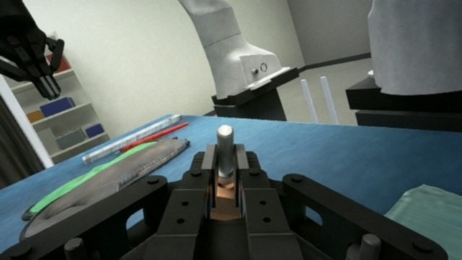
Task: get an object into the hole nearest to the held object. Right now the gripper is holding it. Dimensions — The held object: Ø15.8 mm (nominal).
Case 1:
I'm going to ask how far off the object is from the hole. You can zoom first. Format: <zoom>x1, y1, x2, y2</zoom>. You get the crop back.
<zoom>170, 90, 280, 200</zoom>
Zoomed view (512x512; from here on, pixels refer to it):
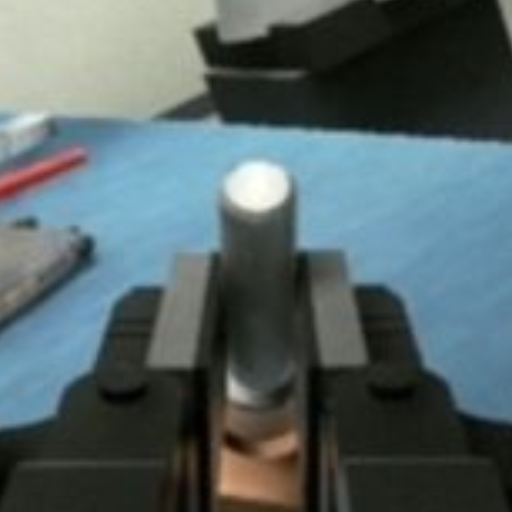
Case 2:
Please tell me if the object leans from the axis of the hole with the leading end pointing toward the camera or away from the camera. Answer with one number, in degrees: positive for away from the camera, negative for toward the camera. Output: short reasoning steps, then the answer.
If it were straight, the object would be seen about 42° from end-on
It's seen about 31° from end-on
Its tail end leans 42 - 31 = 11° toward the camera, so its leading end points away from the camera
So: +11
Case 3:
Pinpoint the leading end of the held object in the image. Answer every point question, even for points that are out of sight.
(261, 398)
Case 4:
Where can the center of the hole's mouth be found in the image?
(262, 415)
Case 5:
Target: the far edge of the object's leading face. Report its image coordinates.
(261, 353)
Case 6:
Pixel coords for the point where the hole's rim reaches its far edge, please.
(261, 375)
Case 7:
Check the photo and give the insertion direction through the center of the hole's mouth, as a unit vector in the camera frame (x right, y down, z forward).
[-0.01, 0.80, 0.61]
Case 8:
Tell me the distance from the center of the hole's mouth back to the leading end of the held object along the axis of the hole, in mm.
6.1 mm
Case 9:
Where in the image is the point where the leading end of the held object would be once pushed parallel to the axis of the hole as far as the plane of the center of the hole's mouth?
(261, 424)
